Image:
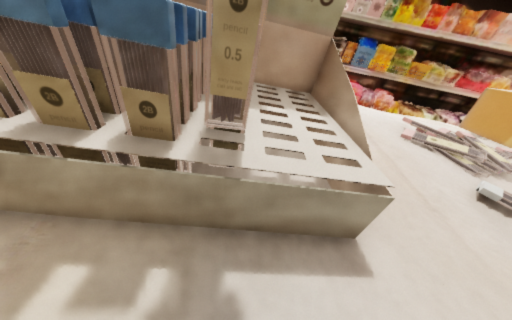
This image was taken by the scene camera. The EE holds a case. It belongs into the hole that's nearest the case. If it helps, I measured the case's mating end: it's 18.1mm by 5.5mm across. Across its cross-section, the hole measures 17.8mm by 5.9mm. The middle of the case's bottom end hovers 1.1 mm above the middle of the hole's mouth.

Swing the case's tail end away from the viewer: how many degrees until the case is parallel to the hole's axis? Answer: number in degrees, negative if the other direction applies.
2

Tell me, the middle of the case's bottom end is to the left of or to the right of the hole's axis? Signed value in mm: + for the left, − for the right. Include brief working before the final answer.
Bottom at (225, 125), hole at (226, 127)
Gap along the axis ≈ 1.1 mm
Pushed straight in, it lands at (225, 128)
Its miss has a component of 0.9 px to the left
Scale that way ≈ 2.21 px/mm
Offset = 0.9 / 2.21 = 0.4 mm
Answer: 0.4

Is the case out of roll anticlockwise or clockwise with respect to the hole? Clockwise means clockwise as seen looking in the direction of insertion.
Anticlockwise

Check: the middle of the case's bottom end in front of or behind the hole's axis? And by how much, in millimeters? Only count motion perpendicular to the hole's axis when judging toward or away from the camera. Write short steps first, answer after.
Bottom at (225, 125), hole at (226, 127)
Gap along the axis ≈ 1.1 mm
Pushed straight in, it lands at (225, 128)
Its miss has a component of 0.2 px toward the viewer
Scale that way ≈ 1.03 px/mm
Offset = 0.2 / 1.03 = 0.2 mm
Answer: 0.2 mm in front

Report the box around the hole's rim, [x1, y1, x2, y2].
[205, 122, 245, 133]

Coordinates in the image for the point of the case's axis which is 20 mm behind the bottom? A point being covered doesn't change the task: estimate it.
(229, 80)

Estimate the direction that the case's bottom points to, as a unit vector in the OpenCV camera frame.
[-0.20, 0.77, 0.61]

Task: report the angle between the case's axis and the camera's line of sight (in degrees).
61

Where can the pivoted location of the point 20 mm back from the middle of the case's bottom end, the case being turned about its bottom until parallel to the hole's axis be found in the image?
(229, 79)

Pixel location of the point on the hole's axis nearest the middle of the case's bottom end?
(226, 125)
